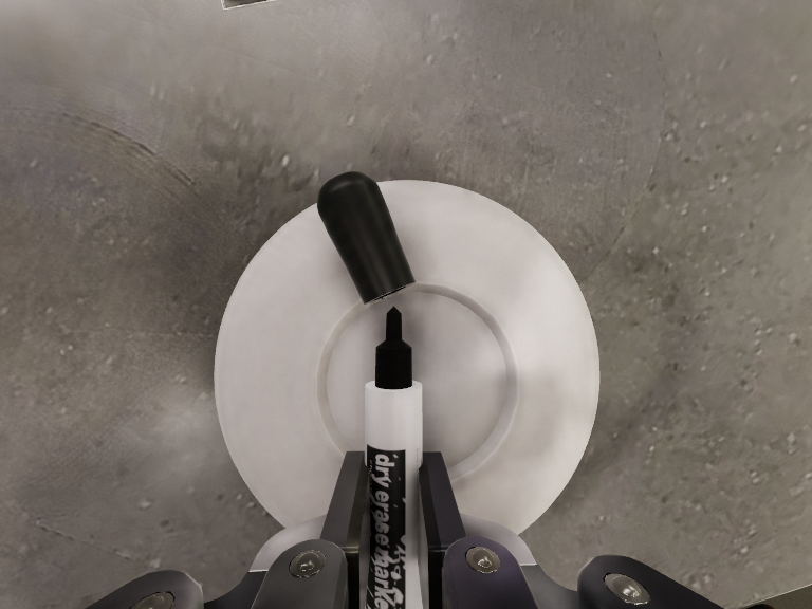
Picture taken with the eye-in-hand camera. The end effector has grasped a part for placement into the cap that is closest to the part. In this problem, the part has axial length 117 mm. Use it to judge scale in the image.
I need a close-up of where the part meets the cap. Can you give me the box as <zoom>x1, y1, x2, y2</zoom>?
<zoom>330, 190, 540, 400</zoom>
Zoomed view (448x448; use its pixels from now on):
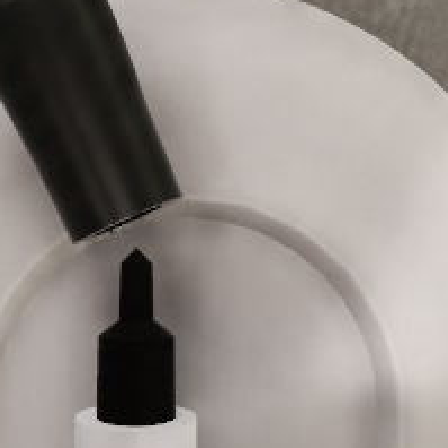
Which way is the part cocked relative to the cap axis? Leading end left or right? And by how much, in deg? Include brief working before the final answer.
Leading end at [136, 247]
20 mm back along its center line: [136, 408]
If it were straight, that would be at [201, 394]
The difference has a component of 65.3 px left
At about 8.04 px/mm, that's 65.3 / 8.04 = 8.1 mm
Its rear end leans asin(8.1 / 20) = 24° that way, so its leading end points right
Final answer: right, 24°
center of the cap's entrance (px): [128, 220]
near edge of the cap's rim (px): [127, 218]
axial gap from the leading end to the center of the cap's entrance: 3.8 mm
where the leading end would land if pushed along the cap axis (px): [124, 219]
